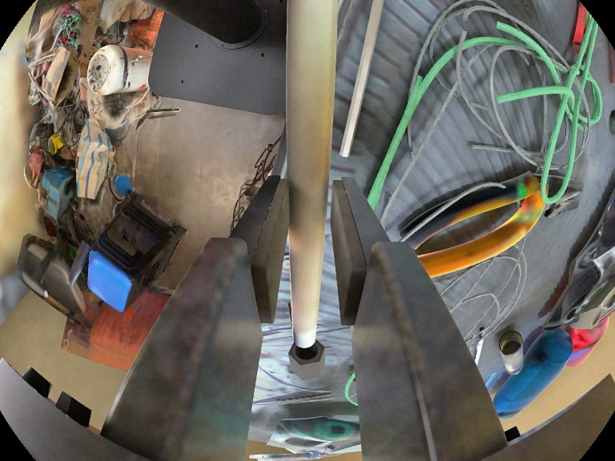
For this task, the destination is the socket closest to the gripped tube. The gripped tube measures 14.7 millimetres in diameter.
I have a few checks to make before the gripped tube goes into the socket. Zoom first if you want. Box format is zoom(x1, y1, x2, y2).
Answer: zoom(240, 270, 350, 380)
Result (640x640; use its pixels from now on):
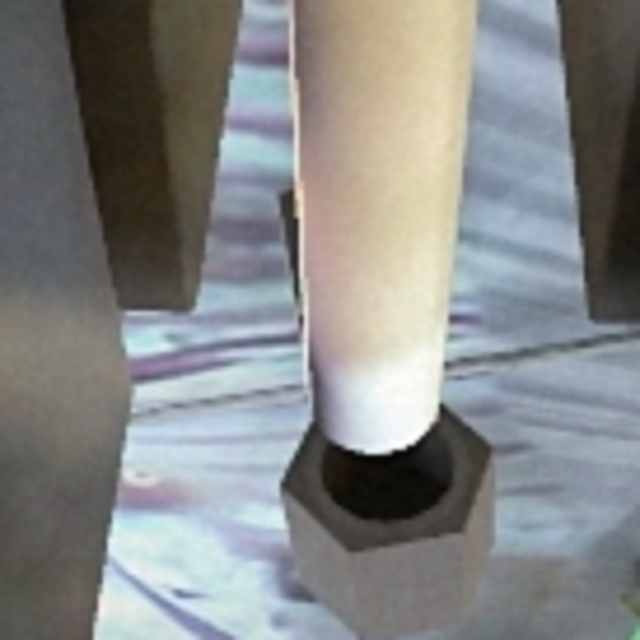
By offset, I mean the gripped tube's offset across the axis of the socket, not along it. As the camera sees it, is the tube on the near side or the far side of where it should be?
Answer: the far side
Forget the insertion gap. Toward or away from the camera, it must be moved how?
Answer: Toward the camera
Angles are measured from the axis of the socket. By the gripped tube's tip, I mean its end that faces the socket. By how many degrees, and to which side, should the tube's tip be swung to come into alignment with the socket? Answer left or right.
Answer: 3 degrees, right
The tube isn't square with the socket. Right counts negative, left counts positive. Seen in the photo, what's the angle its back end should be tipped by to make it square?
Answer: 3°
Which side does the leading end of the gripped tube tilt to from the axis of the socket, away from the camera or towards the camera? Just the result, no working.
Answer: away
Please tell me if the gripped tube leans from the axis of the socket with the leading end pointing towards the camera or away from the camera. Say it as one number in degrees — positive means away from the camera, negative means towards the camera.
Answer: 6
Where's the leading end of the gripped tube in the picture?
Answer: (373, 399)
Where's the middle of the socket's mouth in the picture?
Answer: (387, 466)
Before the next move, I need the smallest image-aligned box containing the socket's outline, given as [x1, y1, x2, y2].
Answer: [321, 413, 454, 521]
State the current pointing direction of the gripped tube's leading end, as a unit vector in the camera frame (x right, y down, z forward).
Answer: [-0.02, 0.81, 0.59]
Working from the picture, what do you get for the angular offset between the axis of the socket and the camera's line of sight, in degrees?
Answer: 32 deg
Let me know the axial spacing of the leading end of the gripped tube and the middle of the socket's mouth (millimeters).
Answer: 11.4 mm
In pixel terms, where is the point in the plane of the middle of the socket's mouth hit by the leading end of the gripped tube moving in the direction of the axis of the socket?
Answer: (379, 451)
